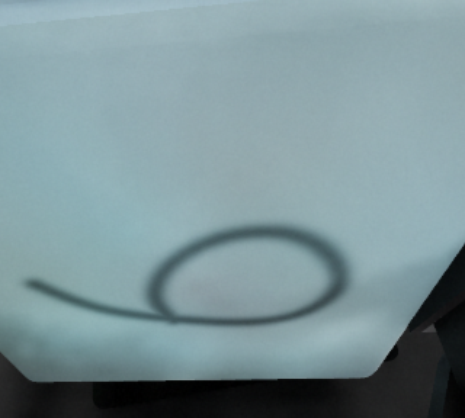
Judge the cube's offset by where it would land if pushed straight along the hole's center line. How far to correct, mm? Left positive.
-5.5 mm

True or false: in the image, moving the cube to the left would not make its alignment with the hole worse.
False

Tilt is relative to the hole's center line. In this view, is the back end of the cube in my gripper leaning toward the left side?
No

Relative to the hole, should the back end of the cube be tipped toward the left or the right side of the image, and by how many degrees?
Toward the left side, 7 degrees

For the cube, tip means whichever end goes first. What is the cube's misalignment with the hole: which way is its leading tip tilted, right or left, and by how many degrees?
Left, 7 degrees

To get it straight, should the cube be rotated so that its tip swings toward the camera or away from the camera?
Away from the camera

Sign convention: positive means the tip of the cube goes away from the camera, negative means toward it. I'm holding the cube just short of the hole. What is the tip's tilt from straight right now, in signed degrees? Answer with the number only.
-8

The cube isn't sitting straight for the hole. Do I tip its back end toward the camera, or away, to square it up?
Toward

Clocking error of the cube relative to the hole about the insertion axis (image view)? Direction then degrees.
CW 7 deg

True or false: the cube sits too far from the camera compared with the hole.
False

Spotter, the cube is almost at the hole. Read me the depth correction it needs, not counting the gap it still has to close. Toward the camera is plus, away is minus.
-2.8 mm

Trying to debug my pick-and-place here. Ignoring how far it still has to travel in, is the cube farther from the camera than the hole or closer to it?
Closer
